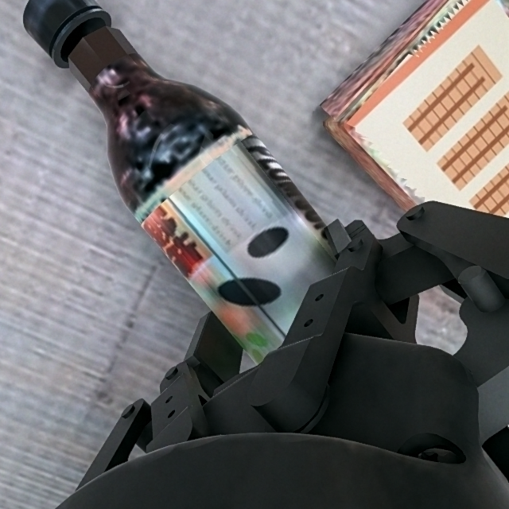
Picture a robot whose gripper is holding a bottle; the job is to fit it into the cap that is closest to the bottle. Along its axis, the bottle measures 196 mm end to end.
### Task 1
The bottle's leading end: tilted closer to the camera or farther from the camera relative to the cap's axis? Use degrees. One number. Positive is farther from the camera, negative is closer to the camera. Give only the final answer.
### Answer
2
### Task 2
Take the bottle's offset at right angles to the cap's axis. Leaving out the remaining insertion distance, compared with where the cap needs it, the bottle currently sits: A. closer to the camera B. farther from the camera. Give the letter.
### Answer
A
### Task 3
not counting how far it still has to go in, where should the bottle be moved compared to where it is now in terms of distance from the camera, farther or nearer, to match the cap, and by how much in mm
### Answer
farther, 14.4 mm
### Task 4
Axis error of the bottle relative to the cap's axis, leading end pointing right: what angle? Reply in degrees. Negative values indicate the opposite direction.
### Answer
4
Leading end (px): (94, 49)
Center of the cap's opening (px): (83, 40)
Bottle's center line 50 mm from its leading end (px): (176, 152)
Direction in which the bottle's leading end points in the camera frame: [-0.62, -0.77, -0.15]
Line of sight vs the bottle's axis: 66 degrees
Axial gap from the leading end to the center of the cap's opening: 11.4 mm
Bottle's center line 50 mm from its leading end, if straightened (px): (183, 147)
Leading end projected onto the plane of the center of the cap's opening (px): (72, 26)
